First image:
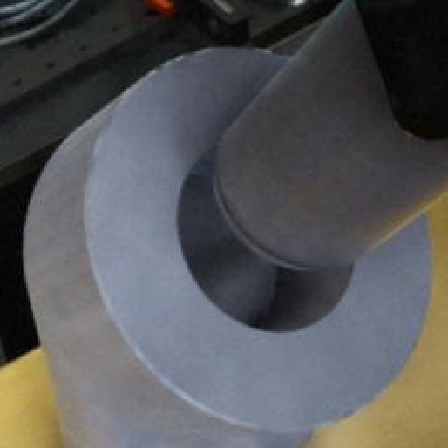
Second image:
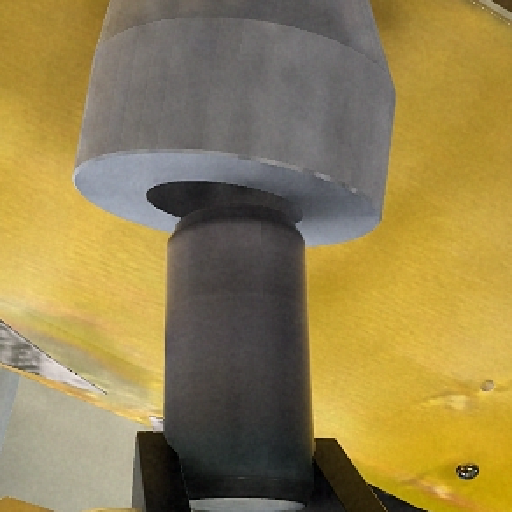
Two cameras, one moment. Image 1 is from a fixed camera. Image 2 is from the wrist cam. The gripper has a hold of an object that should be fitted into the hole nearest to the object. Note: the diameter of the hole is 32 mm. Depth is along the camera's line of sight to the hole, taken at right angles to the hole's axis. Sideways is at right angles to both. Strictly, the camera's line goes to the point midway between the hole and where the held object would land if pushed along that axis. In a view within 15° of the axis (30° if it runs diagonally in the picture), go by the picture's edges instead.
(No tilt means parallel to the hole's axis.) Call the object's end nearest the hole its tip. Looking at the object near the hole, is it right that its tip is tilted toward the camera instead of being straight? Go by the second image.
No
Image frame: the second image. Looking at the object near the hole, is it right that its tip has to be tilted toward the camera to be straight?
Yes
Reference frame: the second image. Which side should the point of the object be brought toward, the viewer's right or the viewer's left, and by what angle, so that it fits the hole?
The viewer's right, 8°
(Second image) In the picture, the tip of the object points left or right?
left
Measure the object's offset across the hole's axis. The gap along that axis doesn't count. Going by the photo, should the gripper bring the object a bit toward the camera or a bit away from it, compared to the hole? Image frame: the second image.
A bit away from the camera, 2.4 mm.
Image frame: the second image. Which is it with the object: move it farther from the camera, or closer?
Move it farther from the camera, 2.4 mm.
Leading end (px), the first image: [285, 200]
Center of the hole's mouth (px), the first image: [268, 231]
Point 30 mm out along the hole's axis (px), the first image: [400, 176]
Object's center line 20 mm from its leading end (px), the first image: [361, 130]
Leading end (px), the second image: [234, 229]
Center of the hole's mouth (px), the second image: [223, 207]
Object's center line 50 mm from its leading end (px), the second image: [238, 483]
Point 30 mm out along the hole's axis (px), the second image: [202, 352]
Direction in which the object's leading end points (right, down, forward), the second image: [0.02, -0.94, 0.33]
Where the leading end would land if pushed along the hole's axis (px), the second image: [238, 205]
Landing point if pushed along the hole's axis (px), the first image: [266, 208]
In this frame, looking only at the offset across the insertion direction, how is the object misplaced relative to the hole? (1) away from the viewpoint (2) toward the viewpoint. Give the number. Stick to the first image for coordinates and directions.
1
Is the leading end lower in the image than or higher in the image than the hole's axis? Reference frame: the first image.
Higher
